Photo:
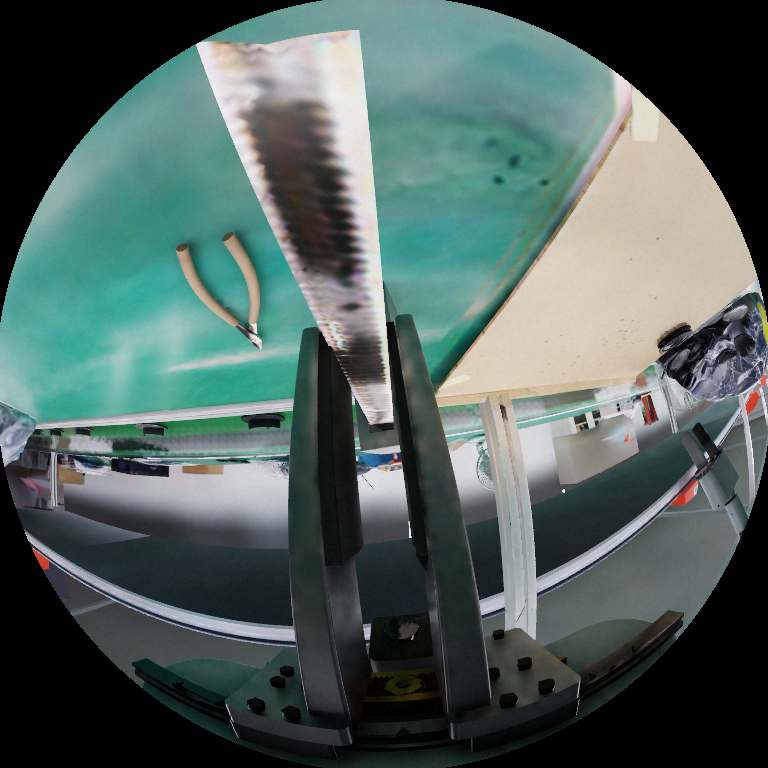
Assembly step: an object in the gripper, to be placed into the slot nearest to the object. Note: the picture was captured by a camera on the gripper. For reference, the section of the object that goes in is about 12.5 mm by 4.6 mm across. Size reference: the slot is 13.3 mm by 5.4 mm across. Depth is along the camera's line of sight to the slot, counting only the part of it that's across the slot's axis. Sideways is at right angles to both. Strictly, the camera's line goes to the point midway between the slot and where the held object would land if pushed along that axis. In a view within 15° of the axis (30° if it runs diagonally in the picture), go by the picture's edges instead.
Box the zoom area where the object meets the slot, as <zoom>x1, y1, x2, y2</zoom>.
<zoom>320, 360, 420, 460</zoom>
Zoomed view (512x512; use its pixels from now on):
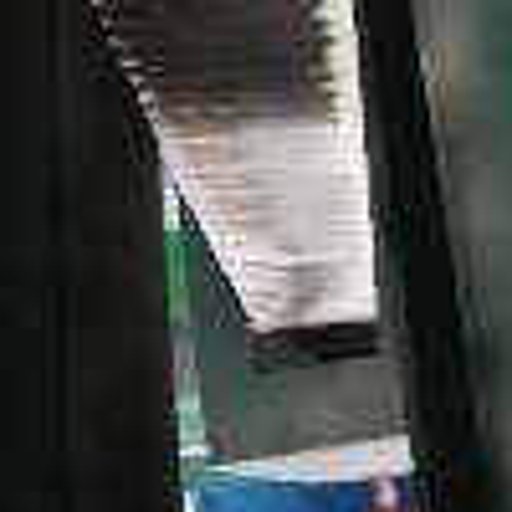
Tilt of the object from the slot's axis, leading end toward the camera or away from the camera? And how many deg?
8.5° away
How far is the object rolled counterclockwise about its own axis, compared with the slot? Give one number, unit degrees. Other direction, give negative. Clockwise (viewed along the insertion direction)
-0.7
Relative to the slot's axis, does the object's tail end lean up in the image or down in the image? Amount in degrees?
9.8° up
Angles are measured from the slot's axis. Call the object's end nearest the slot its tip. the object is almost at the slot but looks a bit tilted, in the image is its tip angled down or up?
its tip is angled down.
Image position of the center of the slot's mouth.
[312, 339]
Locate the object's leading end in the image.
[314, 300]
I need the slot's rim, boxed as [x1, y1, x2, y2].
[246, 302, 379, 376]
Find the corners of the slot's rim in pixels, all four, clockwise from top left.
[246, 325], [371, 302], [379, 354], [253, 376]
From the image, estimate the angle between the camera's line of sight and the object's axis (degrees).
14.4
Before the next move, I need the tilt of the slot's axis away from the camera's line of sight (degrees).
17.6
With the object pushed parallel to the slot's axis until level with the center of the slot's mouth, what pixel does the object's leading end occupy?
[321, 304]
